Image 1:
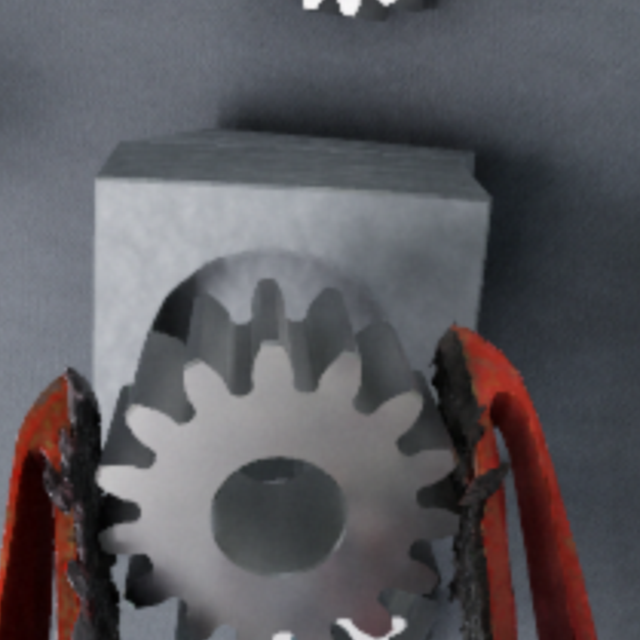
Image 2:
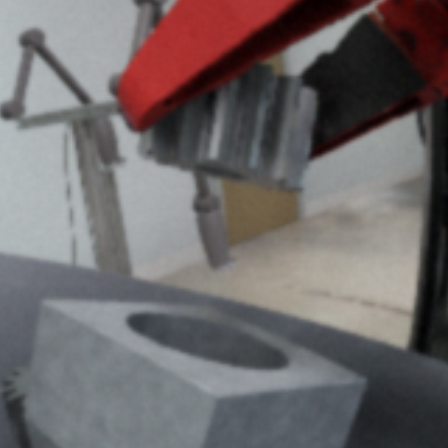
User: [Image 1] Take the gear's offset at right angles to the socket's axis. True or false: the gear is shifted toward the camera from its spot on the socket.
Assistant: True
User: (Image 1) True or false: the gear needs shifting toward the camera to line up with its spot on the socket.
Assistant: False
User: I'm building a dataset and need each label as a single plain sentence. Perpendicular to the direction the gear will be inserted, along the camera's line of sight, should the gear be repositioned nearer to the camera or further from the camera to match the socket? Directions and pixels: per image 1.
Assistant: It should be repositioned further from the camera.
